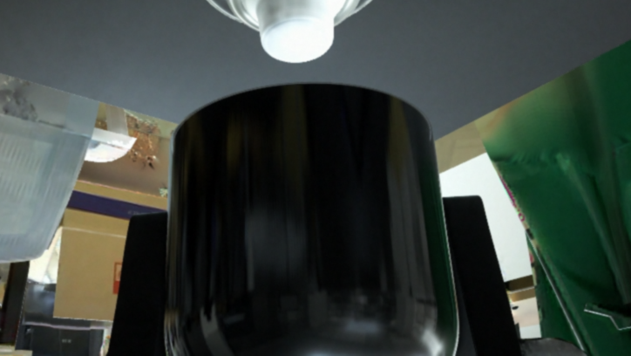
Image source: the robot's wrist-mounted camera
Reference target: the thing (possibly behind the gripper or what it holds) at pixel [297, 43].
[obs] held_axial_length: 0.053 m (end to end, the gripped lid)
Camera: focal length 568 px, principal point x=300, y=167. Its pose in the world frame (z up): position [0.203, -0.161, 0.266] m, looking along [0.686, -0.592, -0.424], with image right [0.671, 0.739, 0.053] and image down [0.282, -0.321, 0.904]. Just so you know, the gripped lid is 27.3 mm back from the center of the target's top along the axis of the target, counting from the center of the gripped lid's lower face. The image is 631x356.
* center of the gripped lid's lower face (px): x=301, y=150
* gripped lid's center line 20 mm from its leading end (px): x=306, y=245
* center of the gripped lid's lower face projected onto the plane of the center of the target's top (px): x=295, y=41

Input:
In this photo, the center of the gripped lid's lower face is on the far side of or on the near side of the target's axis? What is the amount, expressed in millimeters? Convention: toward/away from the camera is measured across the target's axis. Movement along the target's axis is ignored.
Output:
near side, 0.5 mm

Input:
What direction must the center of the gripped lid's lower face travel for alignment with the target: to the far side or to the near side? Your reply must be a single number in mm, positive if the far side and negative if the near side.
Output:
0.5

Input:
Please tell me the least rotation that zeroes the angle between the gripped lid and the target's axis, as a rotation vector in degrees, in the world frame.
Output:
[-1, -1, 0]

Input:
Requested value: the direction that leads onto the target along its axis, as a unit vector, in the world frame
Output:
[0.00, 0.00, -1.00]

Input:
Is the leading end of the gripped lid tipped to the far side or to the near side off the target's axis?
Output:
near side

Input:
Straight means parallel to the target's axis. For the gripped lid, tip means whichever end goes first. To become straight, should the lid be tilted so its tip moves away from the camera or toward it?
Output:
It should be tilted so its tip moves away from the camera.

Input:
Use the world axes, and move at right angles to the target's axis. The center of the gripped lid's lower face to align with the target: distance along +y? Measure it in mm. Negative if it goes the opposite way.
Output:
0.0

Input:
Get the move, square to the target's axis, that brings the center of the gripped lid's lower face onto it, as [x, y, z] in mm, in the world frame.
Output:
[0.7, 0.0, 0.0]
